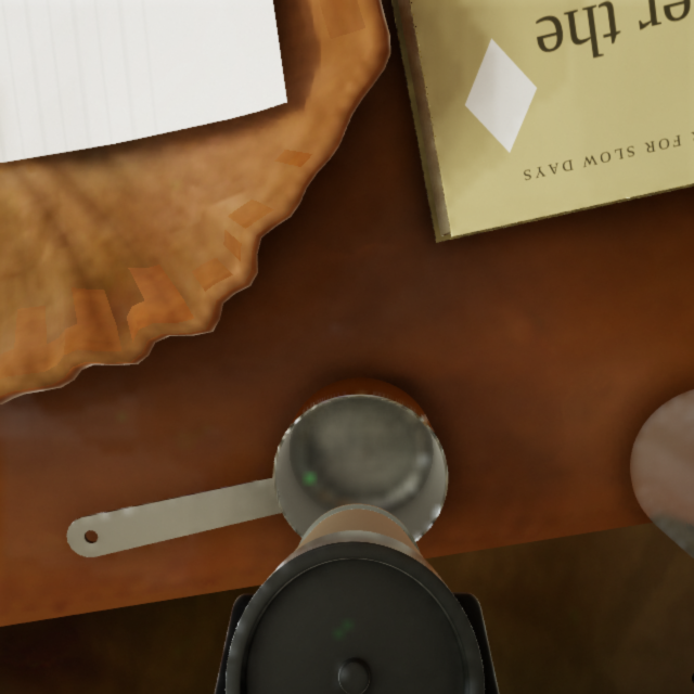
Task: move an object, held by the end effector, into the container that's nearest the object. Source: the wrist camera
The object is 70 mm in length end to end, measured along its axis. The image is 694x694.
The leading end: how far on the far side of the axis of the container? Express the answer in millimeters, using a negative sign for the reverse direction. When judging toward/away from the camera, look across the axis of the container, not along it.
12.8
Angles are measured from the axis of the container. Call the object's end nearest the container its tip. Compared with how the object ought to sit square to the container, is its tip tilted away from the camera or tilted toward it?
Away from the camera
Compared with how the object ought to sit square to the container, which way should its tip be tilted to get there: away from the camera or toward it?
Toward it
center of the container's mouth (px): (359, 479)
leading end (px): (358, 570)
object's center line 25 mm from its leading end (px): (357, 593)
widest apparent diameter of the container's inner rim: 170 px
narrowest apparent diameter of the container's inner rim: 159 px
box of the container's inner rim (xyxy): [275, 396, 445, 557]
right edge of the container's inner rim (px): (445, 482)
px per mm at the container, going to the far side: 3.1
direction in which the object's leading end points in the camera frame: [0.03, 0.25, 0.97]
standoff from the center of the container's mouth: 26.9 mm
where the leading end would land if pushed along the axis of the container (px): (359, 518)
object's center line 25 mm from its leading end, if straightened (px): (355, 642)
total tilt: 23°
